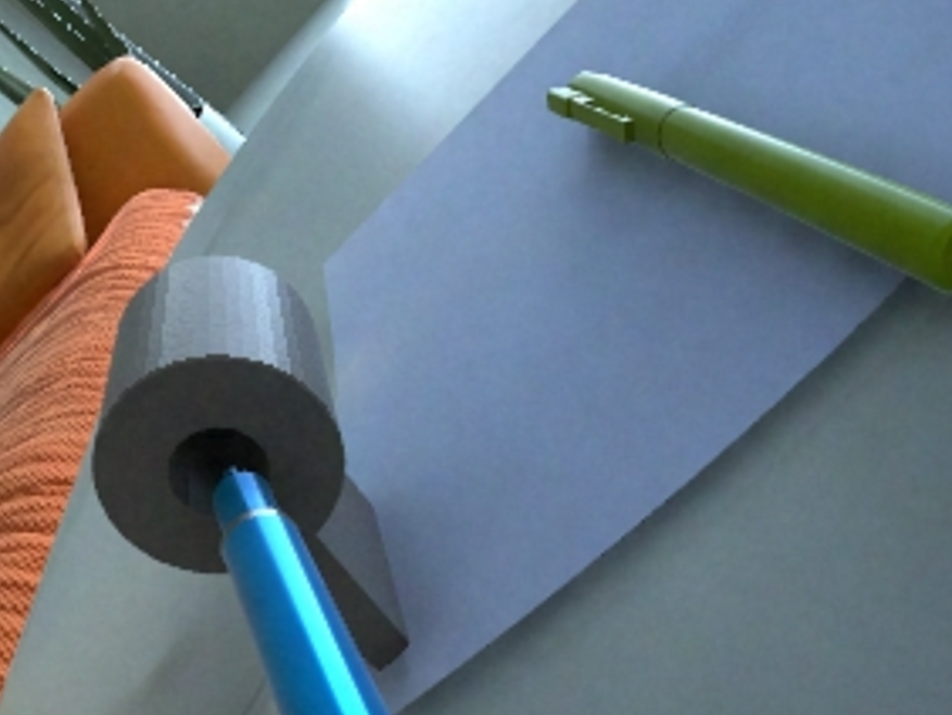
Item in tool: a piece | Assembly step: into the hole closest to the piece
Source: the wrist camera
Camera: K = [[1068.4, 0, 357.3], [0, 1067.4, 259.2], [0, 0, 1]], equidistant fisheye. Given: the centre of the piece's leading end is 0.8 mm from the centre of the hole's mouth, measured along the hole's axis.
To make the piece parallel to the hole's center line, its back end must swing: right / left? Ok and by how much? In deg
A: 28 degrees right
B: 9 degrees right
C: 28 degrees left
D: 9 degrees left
D
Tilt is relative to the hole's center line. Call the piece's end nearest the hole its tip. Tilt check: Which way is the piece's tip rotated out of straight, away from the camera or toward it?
The tip is rotated 4° away from the camera.
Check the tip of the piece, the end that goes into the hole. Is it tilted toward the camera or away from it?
Away from it
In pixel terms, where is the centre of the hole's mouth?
(219, 473)
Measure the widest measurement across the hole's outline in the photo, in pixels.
104 px
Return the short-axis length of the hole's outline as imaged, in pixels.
88 px
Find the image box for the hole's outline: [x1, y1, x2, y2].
[167, 427, 270, 516]
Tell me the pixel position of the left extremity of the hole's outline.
(166, 474)
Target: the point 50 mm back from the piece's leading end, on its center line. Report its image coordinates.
(306, 653)
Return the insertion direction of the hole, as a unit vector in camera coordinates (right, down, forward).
[-0.13, -0.32, 0.94]
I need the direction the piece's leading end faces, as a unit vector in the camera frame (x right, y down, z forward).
[-0.28, -0.26, 0.92]
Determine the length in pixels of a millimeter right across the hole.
6.3
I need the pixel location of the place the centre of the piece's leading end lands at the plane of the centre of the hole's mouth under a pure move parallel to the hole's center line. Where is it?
(231, 468)
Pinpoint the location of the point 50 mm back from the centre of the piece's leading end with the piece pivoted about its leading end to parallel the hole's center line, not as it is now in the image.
(242, 679)
